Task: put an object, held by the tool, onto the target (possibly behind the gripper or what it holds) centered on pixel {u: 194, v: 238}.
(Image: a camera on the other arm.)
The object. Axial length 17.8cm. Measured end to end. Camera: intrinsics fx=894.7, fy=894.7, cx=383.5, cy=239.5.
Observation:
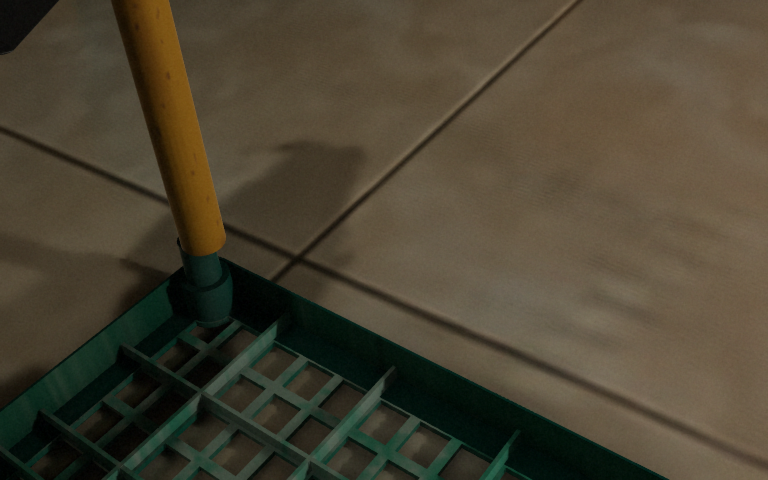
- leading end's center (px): (203, 241)
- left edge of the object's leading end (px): (181, 247)
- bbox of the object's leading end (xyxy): [181, 227, 226, 256]
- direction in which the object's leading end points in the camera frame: [0.07, 0.76, 0.65]
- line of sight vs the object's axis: 52 deg
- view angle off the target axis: 52 deg
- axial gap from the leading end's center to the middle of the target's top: 2.6 mm
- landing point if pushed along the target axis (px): (205, 245)
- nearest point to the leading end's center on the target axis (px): (193, 234)

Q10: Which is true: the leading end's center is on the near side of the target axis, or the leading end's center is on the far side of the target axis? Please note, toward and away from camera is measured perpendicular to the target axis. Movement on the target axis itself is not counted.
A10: near side

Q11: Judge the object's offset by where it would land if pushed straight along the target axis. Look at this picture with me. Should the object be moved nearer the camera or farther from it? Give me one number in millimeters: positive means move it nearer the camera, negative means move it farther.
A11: -7.0 mm
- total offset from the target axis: 7.9 mm
